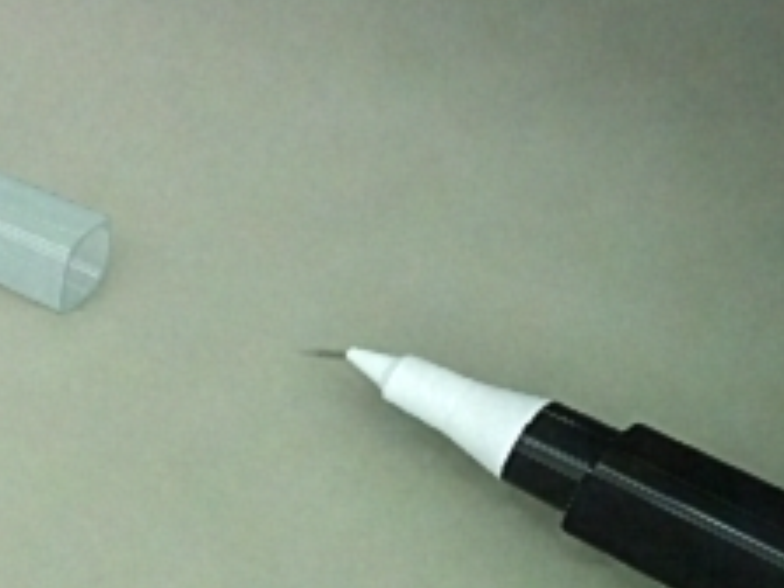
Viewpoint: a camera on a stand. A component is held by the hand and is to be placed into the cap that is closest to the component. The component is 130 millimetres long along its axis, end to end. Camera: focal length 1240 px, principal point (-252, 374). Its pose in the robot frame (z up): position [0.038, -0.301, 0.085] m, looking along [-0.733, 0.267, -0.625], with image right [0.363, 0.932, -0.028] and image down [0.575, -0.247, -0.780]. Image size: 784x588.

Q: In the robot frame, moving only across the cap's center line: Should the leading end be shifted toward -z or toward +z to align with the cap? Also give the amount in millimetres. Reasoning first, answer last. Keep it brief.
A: Move toward the bottom of the picture ≈ 2.3 mm, along [0.24, -0.53, -0.81]
Move further from the camera ≈ 3.2 mm, along [-0.35, 0.74, -0.58]
z: 2.3 × -0.81 + 3.2 × -0.58 = -3.7 mm
Final answer: -z, 3.7 mm
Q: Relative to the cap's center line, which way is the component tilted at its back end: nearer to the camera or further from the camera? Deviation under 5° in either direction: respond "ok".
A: nearer
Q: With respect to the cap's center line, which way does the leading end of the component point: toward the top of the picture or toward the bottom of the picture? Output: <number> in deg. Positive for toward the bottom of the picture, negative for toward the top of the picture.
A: -4
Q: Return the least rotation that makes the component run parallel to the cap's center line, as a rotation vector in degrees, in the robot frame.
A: [0, 1, 8]
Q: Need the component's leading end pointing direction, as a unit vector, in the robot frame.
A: [-0.96, -0.29, -0.01]
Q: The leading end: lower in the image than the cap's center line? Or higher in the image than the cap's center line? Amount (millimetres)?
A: higher, 2.3 mm
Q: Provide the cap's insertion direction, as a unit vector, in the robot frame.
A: [-0.91, -0.42, 0.01]
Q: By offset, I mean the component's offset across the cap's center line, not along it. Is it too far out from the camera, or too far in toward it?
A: Too far in toward the camera, 3.2 mm.
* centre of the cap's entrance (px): (87, 265)
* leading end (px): (346, 350)
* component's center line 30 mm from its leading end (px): (682, 517)
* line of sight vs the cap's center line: 68°
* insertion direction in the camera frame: [-0.72, -0.42, 0.55]
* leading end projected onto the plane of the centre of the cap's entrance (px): (86, 242)
